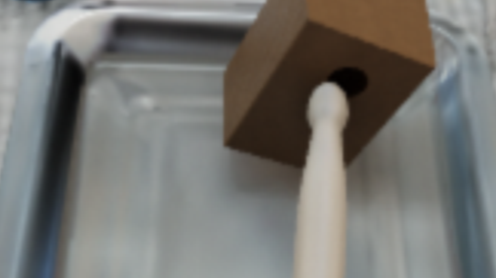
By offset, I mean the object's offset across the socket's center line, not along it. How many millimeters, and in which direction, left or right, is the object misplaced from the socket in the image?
6.2 mm, left
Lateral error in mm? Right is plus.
-6.2 mm
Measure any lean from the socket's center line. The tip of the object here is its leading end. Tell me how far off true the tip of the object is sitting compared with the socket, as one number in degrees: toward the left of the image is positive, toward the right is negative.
-6°
